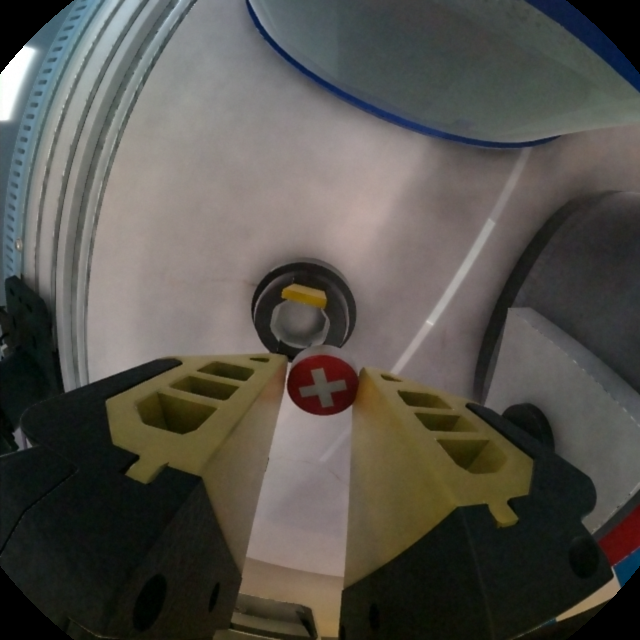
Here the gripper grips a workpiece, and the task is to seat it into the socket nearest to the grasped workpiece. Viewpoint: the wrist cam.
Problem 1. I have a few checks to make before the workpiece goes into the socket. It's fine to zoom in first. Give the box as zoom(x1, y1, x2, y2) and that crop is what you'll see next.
zoom(230, 220, 420, 410)
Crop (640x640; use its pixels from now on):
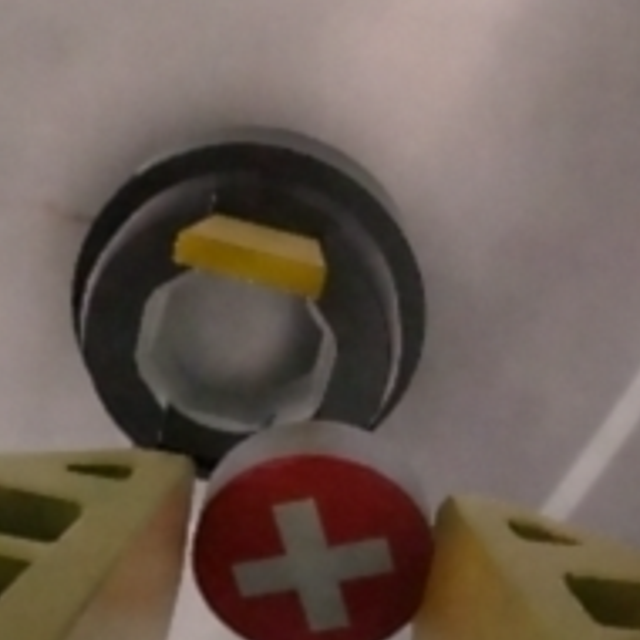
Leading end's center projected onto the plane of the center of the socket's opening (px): [329, 359]
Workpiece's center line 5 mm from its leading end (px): [313, 550]
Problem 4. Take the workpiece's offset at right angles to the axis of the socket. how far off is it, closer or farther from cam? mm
closer, 4 mm
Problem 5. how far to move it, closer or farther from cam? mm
farther, 4 mm
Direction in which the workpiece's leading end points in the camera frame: [0.05, -0.35, 0.94]
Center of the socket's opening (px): [231, 368]
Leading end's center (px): [315, 521]
